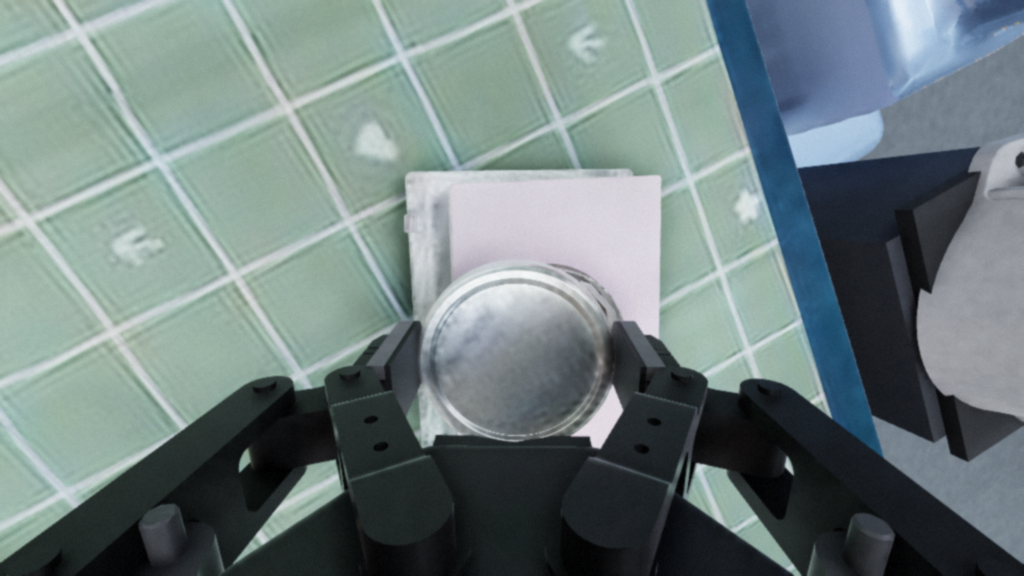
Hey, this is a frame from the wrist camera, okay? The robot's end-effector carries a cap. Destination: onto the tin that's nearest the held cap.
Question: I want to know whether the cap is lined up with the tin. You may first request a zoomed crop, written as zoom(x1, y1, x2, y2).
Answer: zoom(220, 110, 670, 560)
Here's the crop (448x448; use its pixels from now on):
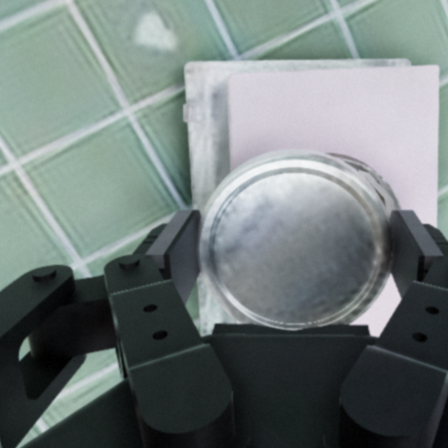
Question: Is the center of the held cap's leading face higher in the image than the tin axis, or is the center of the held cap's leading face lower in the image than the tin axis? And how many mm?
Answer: Higher, 4.6 mm
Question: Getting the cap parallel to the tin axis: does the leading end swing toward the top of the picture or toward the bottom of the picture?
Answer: Down
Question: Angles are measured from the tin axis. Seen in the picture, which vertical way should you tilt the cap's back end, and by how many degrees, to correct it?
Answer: Up, 3.3°
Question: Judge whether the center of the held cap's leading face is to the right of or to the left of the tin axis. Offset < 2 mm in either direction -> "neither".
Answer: Left
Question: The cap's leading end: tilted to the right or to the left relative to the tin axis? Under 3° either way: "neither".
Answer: Right
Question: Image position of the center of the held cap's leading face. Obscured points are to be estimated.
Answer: (295, 242)
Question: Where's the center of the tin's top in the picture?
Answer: (330, 238)
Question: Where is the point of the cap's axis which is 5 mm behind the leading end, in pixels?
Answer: (294, 247)
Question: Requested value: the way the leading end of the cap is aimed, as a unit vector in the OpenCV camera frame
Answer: [0.02, -0.23, 0.97]
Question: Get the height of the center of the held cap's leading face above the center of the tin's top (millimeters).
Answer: 15.3 mm
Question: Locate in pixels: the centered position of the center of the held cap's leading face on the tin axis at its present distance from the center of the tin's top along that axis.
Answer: (342, 251)
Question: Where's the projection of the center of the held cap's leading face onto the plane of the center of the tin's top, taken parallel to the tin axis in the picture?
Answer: (286, 229)
